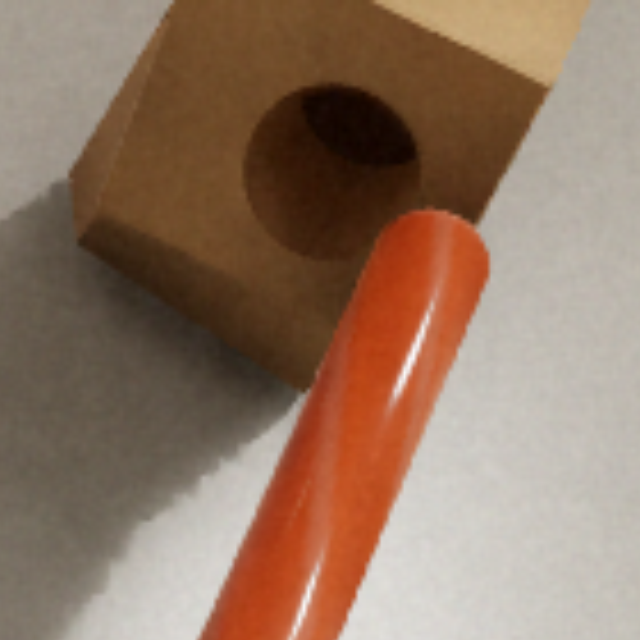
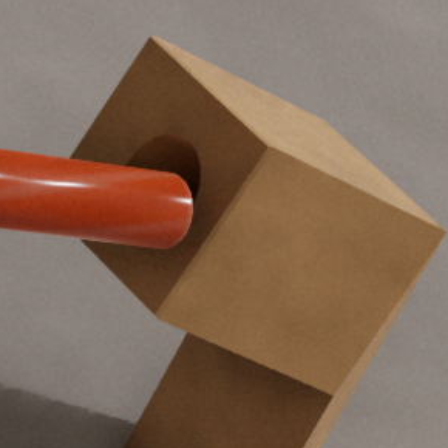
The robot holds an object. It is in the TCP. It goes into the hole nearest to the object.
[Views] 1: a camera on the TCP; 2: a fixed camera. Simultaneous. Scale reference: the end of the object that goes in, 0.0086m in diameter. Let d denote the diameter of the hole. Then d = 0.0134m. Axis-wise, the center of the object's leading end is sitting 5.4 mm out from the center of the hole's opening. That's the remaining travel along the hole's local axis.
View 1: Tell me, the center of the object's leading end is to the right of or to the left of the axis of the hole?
right
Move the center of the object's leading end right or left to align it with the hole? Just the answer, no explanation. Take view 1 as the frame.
left
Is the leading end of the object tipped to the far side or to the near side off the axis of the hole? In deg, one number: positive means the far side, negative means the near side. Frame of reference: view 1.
-13
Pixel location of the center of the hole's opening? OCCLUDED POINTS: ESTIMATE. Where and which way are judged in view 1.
(330, 174)
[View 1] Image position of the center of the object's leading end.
(433, 256)
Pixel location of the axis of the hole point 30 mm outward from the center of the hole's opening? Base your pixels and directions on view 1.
(222, 371)
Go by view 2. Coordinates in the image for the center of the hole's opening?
(156, 189)
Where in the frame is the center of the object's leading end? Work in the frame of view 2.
(169, 211)
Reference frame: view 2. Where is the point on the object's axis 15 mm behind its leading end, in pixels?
(65, 197)
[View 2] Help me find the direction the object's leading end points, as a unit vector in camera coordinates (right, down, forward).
[0.78, 0.07, 0.63]
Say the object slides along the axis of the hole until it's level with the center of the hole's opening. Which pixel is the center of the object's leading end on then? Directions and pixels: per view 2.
(201, 226)
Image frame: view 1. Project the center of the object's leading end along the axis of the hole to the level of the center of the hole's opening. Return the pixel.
(449, 223)
